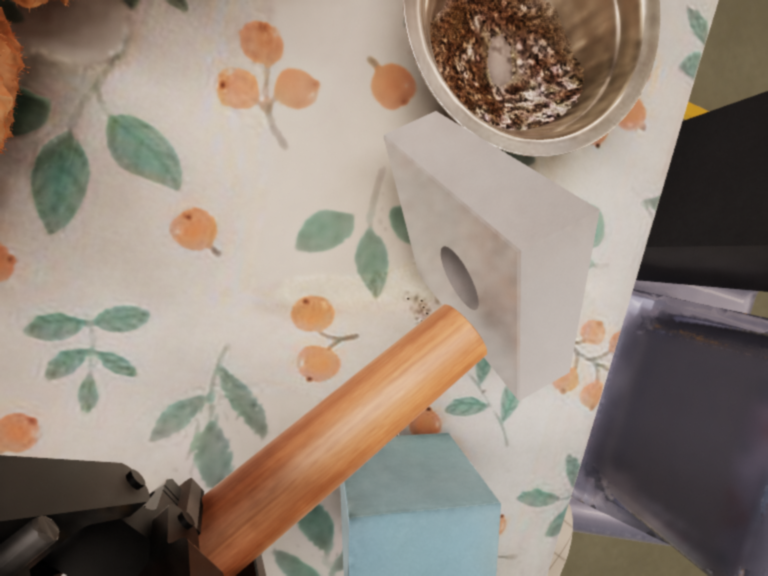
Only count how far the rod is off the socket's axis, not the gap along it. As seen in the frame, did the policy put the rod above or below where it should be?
Below
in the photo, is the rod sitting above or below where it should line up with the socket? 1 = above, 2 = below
2
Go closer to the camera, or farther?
Farther.
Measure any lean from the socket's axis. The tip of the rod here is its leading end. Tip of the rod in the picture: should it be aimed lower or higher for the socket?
lower
